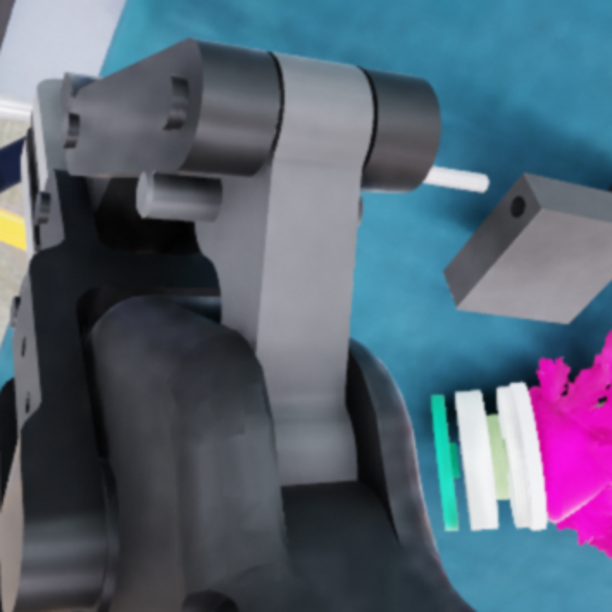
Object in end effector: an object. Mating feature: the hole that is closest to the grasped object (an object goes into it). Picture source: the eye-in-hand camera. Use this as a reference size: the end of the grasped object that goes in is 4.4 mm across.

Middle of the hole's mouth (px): (517, 206)
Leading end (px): (485, 183)
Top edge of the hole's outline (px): (519, 195)
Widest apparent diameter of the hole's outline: 22 px
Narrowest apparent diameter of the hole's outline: 14 px
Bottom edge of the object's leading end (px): (483, 192)
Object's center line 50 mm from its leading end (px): (296, 153)
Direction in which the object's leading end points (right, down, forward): [0.90, 0.17, 0.39]
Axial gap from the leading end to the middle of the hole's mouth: 6 mm
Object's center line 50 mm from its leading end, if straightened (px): (305, 145)
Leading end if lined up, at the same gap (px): (498, 202)
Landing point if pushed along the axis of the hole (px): (503, 187)

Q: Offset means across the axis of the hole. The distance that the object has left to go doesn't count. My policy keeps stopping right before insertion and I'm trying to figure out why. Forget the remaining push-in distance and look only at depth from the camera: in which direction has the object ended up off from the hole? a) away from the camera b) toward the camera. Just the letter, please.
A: a

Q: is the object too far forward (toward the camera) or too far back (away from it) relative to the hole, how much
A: too far back, 7 mm

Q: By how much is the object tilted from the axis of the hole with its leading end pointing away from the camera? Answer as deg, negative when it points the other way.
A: -4.4

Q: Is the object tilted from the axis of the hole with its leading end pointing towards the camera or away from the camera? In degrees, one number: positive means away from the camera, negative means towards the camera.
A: -4.4
